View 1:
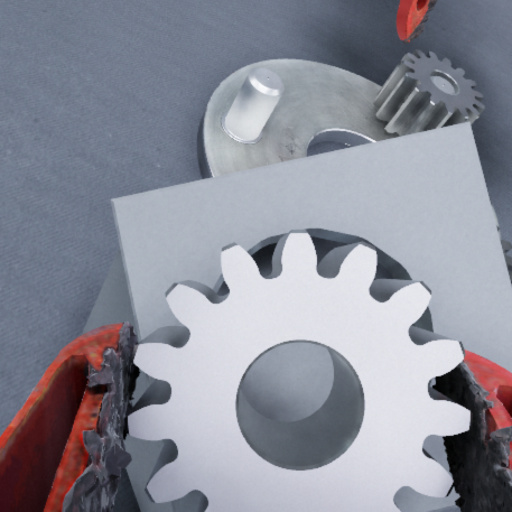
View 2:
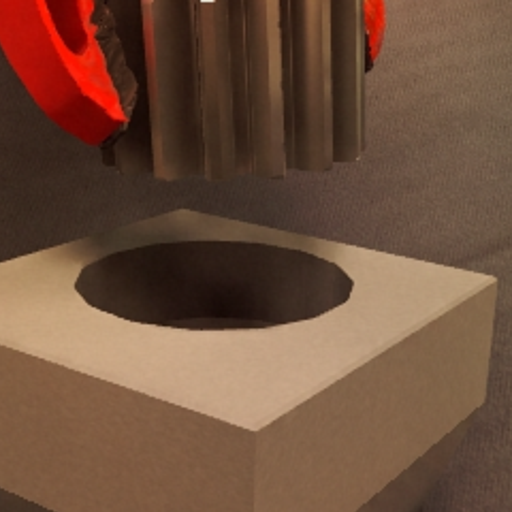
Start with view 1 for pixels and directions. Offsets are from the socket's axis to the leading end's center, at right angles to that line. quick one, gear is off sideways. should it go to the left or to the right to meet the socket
to the right

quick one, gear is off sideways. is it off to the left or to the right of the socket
to the left

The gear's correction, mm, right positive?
6.2 mm

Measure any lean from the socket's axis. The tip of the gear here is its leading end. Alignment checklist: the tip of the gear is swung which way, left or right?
left

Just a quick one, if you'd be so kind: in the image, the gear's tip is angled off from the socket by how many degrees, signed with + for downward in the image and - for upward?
-3°

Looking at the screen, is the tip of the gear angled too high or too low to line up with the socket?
Too high

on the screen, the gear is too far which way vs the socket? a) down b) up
a

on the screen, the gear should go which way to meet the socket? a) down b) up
b

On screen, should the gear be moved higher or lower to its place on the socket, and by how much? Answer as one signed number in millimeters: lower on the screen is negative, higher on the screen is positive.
+2.8 mm
